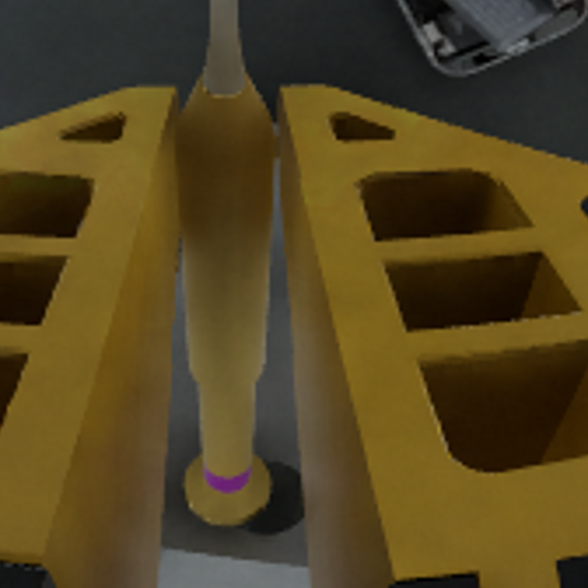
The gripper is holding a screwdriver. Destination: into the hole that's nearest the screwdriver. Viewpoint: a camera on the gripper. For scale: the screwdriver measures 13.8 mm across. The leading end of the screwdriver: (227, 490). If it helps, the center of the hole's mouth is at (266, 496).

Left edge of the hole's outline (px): (221, 496)
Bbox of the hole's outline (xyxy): [221, 460, 310, 535]
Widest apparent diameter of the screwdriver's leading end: 86 px
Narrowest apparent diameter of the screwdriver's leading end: 73 px
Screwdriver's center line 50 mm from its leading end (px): (226, 357)
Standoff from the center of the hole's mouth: 3.5 mm
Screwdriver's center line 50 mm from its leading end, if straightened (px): (225, 339)
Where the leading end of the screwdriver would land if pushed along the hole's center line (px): (227, 498)

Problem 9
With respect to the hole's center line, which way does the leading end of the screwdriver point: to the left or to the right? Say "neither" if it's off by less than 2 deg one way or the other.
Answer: neither

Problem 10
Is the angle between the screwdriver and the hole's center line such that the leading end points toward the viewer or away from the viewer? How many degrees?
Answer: Away, 3 deg

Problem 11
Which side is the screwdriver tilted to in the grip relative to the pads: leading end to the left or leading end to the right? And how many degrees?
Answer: Left, 1 deg

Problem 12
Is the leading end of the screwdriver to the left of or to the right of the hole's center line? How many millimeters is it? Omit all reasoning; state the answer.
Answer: Left, 6.4 mm

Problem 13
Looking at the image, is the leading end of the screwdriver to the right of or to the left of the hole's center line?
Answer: Left
